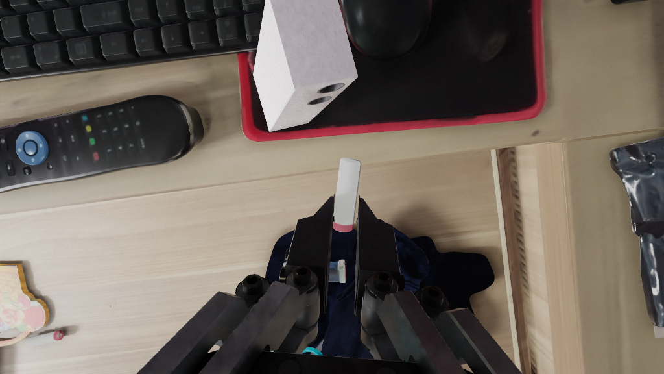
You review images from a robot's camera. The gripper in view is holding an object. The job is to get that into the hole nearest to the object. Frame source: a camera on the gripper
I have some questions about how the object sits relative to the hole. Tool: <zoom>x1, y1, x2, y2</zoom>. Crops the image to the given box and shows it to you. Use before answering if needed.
<zoom>280, 20, 520, 260</zoom>
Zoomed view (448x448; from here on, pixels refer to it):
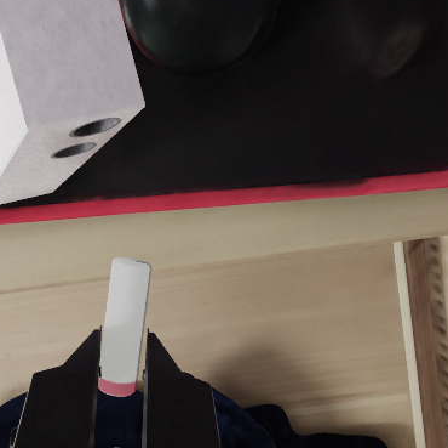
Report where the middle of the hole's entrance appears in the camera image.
(95, 127)
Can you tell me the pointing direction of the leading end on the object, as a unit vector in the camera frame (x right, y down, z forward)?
[0.12, -0.99, -0.10]
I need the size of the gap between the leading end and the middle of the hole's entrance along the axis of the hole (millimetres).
32.9 mm
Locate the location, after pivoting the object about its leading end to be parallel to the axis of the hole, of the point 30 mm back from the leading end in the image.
(163, 374)
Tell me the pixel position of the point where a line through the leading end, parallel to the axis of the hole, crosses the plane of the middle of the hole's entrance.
(97, 127)
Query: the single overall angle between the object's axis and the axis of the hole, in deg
22.2 deg
